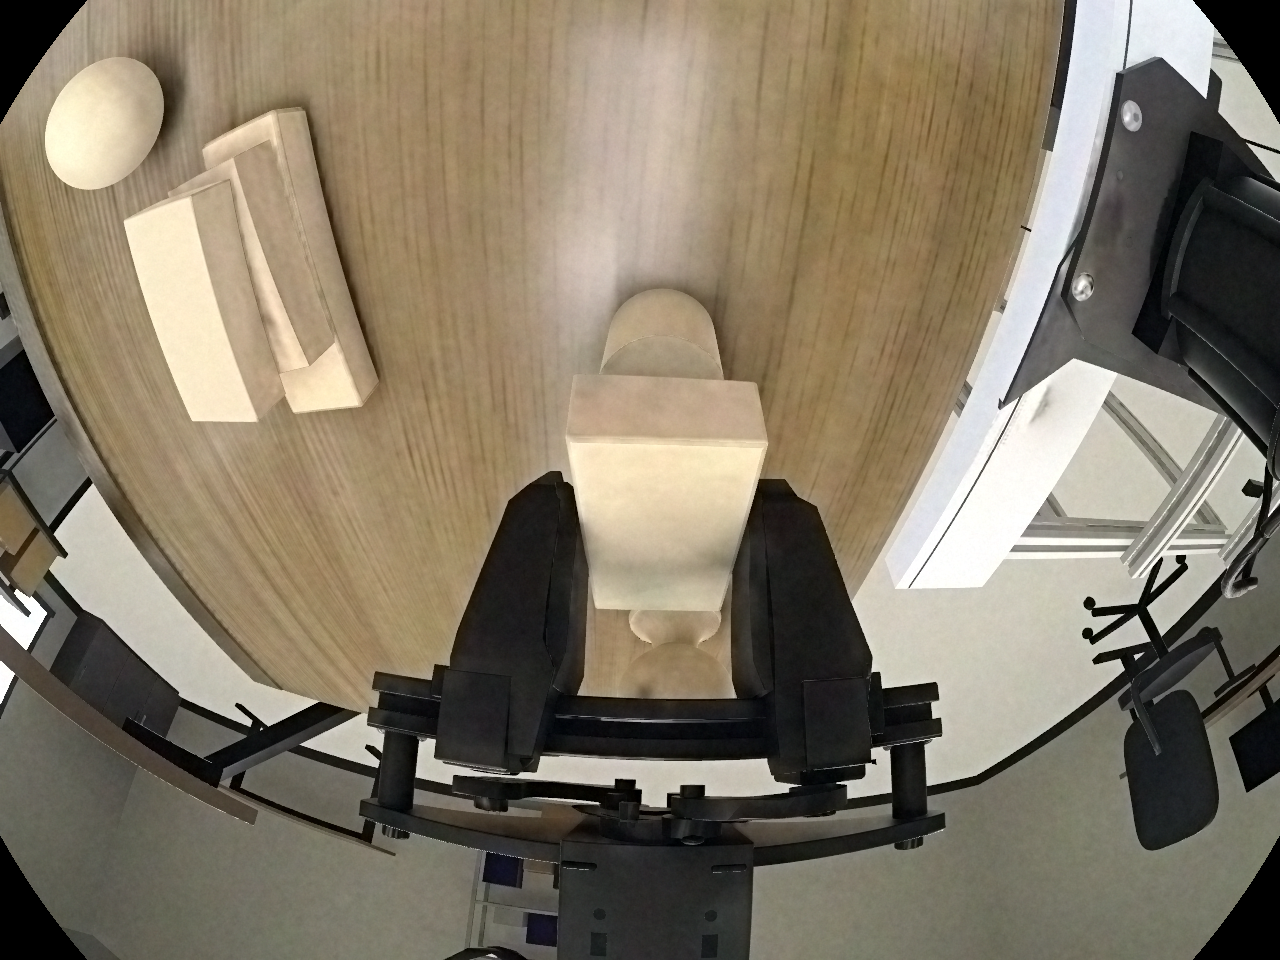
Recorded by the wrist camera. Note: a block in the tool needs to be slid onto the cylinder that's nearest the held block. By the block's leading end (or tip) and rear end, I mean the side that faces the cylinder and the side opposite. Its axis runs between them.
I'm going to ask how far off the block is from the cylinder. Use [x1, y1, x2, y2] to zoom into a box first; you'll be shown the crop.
[420, 220, 860, 660]
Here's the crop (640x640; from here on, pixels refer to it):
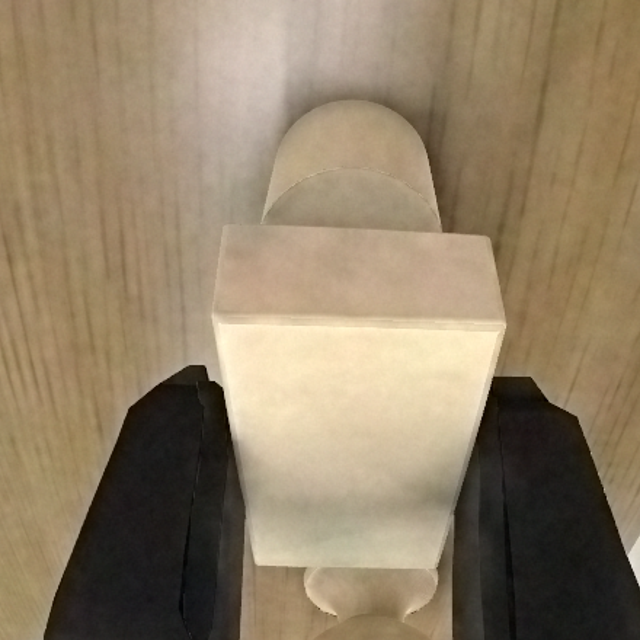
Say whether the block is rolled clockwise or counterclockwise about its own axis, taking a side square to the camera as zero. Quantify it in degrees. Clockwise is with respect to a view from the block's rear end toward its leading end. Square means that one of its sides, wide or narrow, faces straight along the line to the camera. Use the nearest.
1.1° clockwise
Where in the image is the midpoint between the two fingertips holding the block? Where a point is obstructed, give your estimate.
[352, 406]
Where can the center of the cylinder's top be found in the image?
[350, 254]
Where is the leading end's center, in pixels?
[352, 390]
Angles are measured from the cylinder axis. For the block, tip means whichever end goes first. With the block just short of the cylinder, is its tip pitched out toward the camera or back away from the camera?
Out toward the camera
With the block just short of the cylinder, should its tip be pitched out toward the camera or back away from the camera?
Back away from the camera
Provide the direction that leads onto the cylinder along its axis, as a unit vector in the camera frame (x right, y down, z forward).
[0.03, -0.66, 0.75]
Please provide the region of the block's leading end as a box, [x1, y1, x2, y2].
[222, 223, 492, 496]
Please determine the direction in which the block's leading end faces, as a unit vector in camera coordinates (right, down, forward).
[0.03, -0.79, 0.62]
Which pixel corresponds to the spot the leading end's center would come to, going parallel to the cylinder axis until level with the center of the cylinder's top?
[352, 307]
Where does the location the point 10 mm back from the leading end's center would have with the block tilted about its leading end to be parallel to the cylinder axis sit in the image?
[352, 441]
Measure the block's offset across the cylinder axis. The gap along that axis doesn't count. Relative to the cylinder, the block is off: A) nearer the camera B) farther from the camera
B
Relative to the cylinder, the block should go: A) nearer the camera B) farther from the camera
A
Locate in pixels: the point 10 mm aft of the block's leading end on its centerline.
[351, 449]
